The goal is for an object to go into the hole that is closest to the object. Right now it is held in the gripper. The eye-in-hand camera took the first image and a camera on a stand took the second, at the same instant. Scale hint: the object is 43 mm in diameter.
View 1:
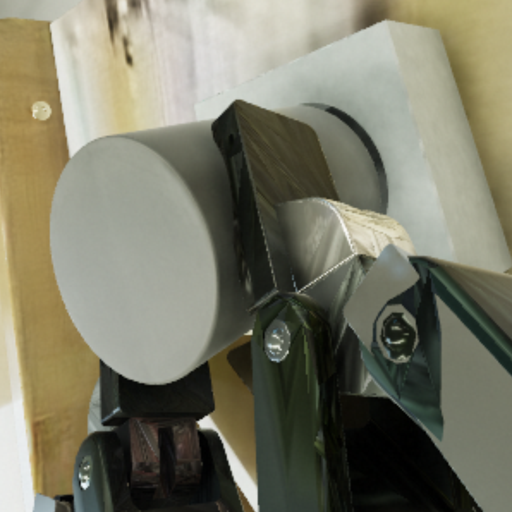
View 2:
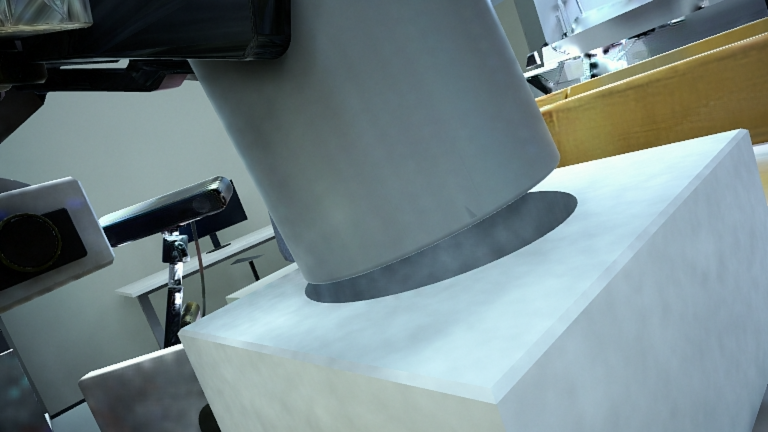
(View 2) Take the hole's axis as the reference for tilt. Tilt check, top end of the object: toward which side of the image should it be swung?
Right
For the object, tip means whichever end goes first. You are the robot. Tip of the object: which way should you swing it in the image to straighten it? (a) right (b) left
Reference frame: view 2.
b
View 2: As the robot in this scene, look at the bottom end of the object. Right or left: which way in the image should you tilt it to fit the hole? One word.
left
